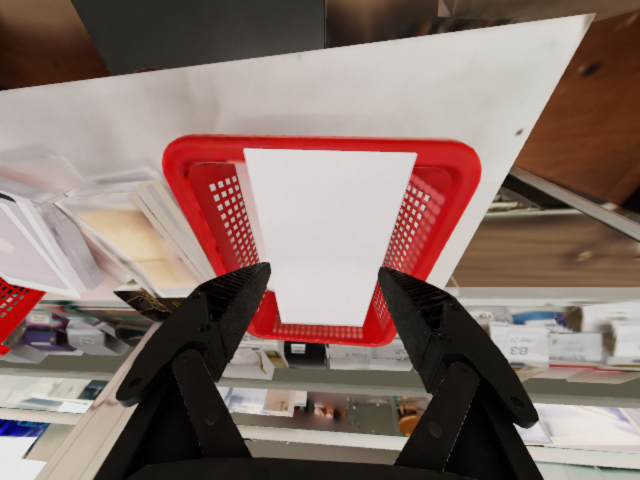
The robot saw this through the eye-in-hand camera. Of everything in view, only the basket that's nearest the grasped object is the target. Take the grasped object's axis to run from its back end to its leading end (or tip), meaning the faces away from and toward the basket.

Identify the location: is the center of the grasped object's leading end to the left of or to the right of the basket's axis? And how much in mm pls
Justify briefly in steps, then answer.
Leading end at (324, 268), basket at (315, 286)
Gap along the axis ≈ 4.4 mm
Pushed straight in, it lands at (324, 264)
Its miss has a component of 7.3 px to the right
Scale that way ≈ 1.15 px/mm
Offset = 7.3 / 1.15 = 6.3 mm
Answer: 6.3 mm right

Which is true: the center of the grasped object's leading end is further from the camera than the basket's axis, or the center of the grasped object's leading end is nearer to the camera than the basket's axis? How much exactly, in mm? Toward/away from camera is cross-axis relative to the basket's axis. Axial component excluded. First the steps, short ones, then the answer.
Leading end at (324, 268), basket at (315, 286)
Gap along the axis ≈ 4.4 mm
Pushed straight in, it lands at (324, 264)
Its miss has a component of 22.7 px nearer to the camera
Scale that way ≈ 0.74 px/mm
Offset = 22.7 / 0.74 = 30.7 mm
Answer: 30.7 mm nearer

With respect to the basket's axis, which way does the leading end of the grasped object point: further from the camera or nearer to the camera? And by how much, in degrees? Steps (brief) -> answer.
Leading end at (324, 268)
10 mm back along its center line: (324, 277)
If it were straight, that would be at (323, 277)
The difference has a component of 0.1 px nearer to the camera
At about 0.85 px/mm, that's 0.1 / 0.85 = 0.1 mm
Its back end leans asin(0.1 / 10) = 1° that way, so its leading end points further from the camera
Answer: 1 deg further

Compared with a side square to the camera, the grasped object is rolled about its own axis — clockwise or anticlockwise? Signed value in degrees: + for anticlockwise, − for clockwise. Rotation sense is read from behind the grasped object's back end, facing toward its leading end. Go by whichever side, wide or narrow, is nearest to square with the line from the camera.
-1

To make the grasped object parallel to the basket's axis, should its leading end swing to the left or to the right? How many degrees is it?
1 deg right
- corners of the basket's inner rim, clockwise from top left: (170, 160), (466, 166), (380, 342), (254, 334)
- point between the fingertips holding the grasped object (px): (324, 259)
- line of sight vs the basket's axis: 53 deg
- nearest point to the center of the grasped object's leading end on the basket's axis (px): (315, 290)
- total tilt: 2 deg
